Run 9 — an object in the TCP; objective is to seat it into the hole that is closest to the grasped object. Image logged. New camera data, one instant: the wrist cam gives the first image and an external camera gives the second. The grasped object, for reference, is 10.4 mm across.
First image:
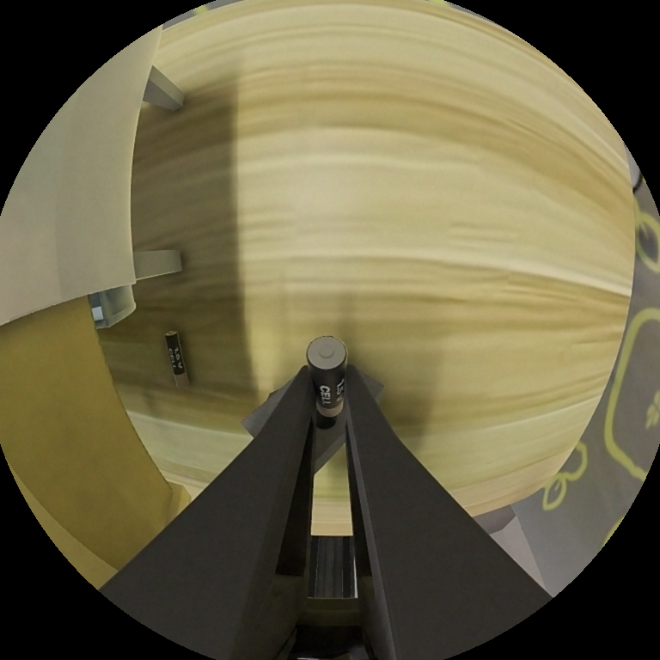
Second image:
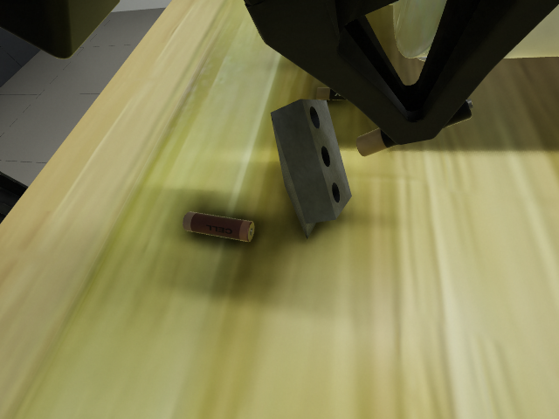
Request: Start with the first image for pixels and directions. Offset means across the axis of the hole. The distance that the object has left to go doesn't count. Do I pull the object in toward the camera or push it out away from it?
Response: Push it out away from the camera, 4 mm.
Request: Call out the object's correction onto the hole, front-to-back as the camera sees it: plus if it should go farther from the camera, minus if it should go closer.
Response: +4 mm
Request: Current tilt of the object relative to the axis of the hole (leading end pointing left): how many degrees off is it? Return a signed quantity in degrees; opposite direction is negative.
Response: 1
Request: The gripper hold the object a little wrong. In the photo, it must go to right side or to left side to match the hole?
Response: Left side
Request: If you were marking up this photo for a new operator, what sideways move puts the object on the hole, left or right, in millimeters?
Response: Left, 3 mm
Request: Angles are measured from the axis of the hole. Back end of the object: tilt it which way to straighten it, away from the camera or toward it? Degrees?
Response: Away from the camera, 11°
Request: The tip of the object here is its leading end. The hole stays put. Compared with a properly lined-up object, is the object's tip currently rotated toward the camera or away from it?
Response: The tip is rotated 11° away from the camera.
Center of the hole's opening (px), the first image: (324, 418)
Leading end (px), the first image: (329, 405)
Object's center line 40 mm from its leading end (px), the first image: (326, 358)
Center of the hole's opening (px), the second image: (325, 156)
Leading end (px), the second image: (360, 147)
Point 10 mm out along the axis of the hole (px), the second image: (343, 151)
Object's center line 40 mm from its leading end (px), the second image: (457, 108)
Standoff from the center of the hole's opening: 0.020 m
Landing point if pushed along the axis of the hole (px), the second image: (323, 158)
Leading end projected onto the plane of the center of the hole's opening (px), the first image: (332, 424)
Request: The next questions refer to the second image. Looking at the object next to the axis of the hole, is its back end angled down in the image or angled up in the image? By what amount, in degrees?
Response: Up, 5 degrees
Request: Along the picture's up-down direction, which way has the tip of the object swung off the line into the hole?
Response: Downward
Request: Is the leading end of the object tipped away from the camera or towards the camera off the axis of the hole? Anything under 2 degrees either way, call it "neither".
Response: Away
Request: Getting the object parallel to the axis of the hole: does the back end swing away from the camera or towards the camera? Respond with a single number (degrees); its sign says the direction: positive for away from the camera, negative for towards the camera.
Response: 9
